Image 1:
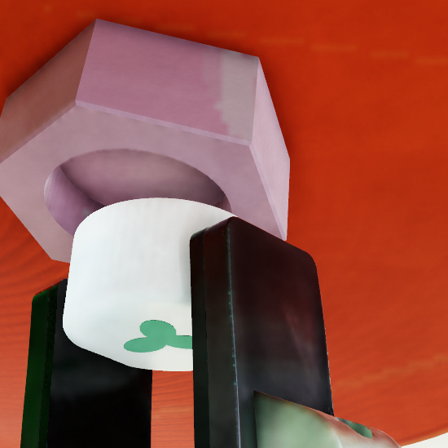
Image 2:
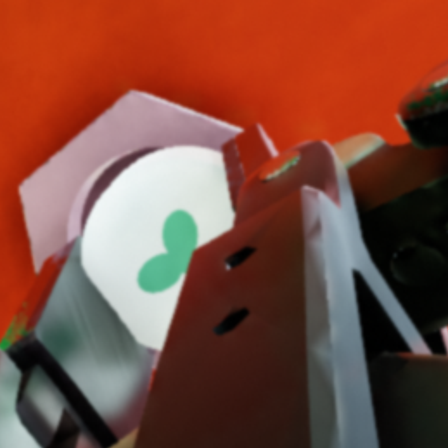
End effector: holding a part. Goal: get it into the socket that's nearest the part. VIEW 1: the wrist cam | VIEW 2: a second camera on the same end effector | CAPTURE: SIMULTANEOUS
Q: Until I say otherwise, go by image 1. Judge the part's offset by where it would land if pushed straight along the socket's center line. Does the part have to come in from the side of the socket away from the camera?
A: No
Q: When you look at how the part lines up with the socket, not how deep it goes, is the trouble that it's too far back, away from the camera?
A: No
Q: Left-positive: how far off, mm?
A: -6.1 mm
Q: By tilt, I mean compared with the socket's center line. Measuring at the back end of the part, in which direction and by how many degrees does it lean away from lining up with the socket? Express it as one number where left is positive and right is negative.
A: -4°
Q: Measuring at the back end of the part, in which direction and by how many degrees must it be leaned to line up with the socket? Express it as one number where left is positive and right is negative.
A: +4°
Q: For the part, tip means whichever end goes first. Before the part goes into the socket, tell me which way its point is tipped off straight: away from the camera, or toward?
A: Toward
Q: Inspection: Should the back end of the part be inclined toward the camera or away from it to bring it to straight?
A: The back end should be inclined 4° toward the camera.
